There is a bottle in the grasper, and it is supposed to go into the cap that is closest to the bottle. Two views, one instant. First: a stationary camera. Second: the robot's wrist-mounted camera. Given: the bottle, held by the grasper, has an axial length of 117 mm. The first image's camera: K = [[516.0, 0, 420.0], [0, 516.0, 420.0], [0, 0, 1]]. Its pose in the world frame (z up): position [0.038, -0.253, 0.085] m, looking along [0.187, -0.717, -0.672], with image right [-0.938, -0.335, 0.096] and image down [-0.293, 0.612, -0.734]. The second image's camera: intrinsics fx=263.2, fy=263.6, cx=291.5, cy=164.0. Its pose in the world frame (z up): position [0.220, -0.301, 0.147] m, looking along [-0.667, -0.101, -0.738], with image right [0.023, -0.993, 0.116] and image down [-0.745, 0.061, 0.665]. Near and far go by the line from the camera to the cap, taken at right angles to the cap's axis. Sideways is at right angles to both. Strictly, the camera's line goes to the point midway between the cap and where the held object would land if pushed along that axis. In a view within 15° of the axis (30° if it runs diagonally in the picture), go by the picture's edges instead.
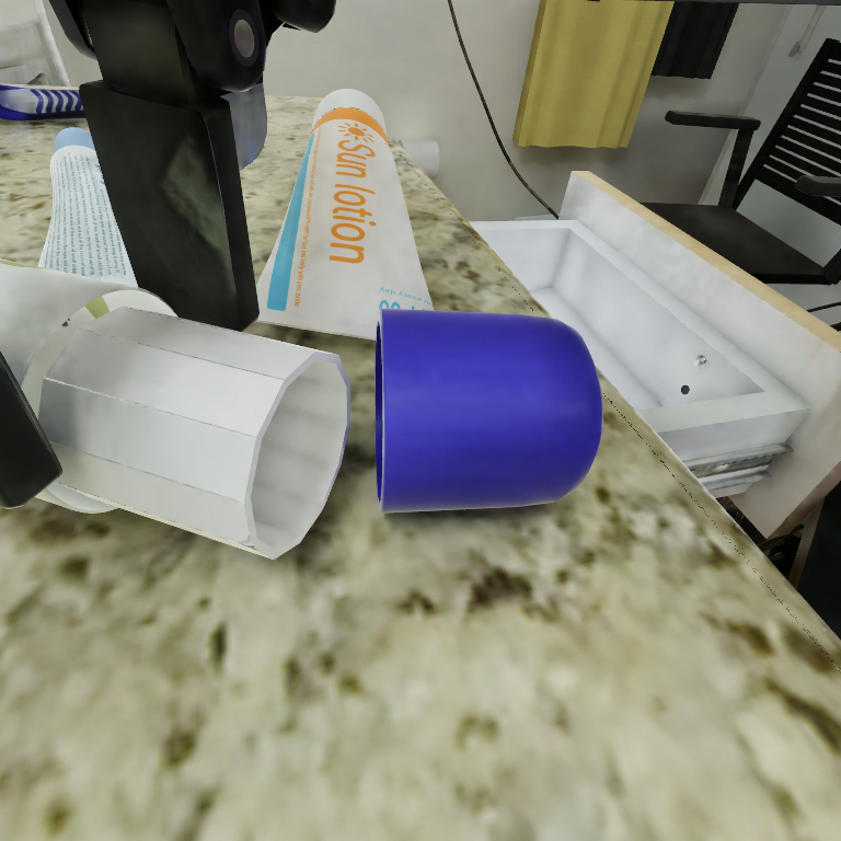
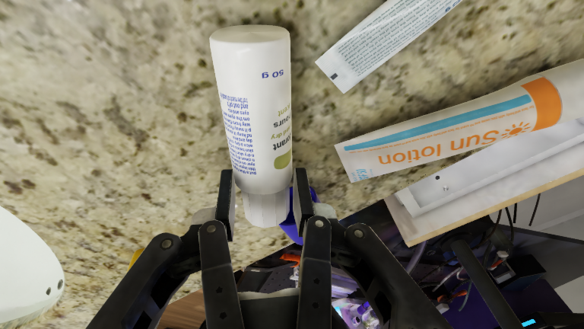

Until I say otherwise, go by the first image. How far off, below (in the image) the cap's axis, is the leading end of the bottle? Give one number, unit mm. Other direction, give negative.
7
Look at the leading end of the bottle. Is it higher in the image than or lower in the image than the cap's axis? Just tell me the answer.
Lower
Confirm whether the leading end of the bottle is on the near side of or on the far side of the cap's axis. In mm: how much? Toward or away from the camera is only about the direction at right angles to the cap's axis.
Near side, 17 mm
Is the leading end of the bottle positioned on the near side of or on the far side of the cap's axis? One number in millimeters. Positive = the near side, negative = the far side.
17
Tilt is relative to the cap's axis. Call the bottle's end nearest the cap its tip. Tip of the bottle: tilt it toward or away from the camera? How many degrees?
Away, 19.4°
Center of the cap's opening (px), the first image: (379, 412)
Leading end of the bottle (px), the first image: (307, 454)
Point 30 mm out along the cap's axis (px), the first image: (213, 411)
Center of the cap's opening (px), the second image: (293, 203)
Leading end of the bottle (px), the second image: (267, 209)
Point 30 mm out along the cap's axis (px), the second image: (276, 179)
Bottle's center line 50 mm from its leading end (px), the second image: (261, 154)
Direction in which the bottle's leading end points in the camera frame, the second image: [0.00, 0.78, 0.62]
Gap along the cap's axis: 12 mm
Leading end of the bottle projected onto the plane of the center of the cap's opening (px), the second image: (274, 218)
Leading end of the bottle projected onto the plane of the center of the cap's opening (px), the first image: (383, 453)
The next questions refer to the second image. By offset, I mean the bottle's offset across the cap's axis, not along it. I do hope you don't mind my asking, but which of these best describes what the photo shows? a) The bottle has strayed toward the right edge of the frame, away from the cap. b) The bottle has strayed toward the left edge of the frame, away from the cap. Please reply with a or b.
b
